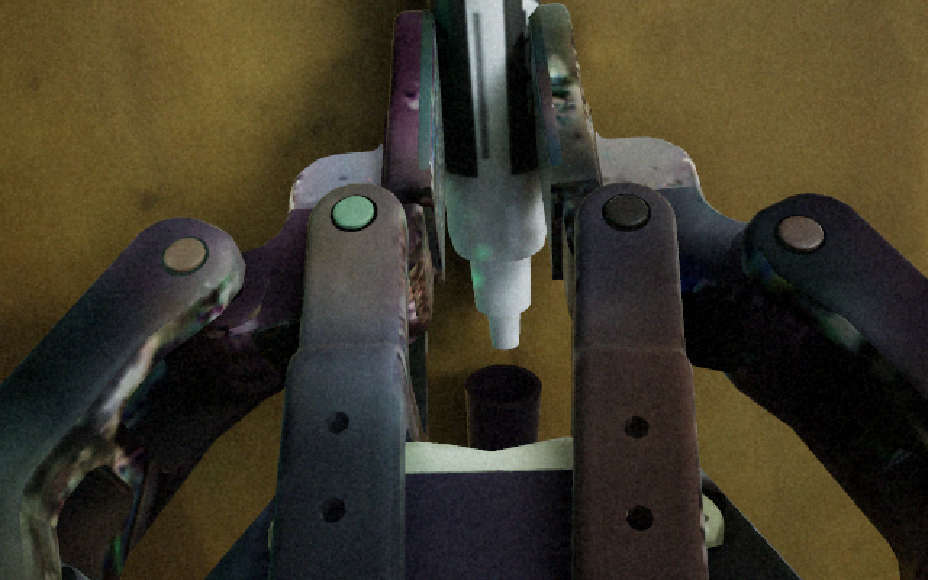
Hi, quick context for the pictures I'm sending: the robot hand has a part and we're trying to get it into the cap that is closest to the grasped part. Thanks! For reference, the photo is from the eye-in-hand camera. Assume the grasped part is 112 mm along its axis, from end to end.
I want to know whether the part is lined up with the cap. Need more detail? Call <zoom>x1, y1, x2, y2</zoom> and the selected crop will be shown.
<zoom>400, 170, 660, 430</zoom>
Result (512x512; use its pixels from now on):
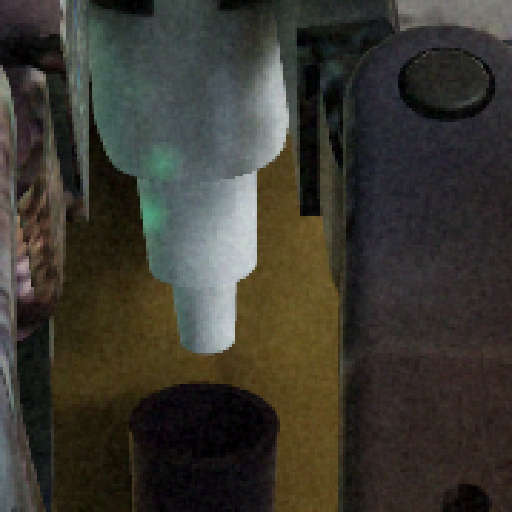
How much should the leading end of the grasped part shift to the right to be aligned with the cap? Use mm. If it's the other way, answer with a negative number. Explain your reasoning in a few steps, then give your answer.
Leading end at (207, 339), cap at (204, 422)
Gap along the axis ≈ 9.4 mm
Pushed straight in, it lands at (206, 423)
Its miss has a component of 2.0 px to the right
Scale that way ≈ 10.5 px/mm
Offset = 2.0 / 10.5 = 0.2 mm
Final answer: -0.2
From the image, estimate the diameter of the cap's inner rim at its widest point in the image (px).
122 px
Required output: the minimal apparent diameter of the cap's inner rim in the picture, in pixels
68 px
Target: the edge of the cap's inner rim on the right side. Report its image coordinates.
(266, 424)
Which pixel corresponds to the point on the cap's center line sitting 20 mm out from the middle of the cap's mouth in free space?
(206, 238)
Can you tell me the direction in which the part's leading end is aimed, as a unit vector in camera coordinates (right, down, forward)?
[0.07, 0.88, 0.48]
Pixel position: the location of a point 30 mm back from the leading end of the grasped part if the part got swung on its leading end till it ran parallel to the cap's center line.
(211, 38)
